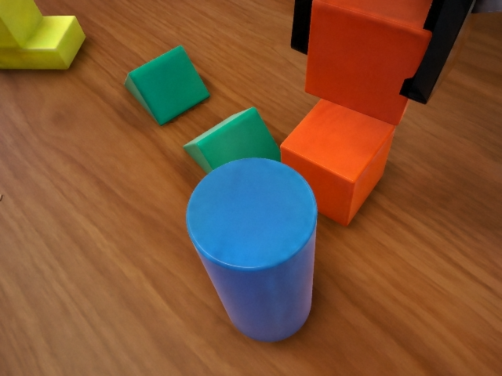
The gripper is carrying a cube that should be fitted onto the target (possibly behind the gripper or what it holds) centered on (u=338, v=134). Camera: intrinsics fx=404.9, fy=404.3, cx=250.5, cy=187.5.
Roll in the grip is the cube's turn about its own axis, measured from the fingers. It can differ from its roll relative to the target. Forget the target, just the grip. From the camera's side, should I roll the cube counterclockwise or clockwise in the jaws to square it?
clockwise

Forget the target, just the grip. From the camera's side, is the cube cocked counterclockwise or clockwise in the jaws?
counterclockwise

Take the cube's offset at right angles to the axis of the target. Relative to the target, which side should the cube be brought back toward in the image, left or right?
Left

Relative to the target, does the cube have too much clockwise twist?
No.

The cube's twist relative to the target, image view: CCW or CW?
CCW

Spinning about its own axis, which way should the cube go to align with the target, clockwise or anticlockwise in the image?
It should go clockwise.

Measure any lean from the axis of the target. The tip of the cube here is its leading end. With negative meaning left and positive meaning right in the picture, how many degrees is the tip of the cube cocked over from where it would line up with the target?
-4°

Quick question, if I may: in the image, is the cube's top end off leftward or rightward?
It is off 4° rightward.

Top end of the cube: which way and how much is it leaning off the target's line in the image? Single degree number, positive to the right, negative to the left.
4°

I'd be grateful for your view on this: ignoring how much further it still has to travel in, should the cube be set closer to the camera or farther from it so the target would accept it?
closer
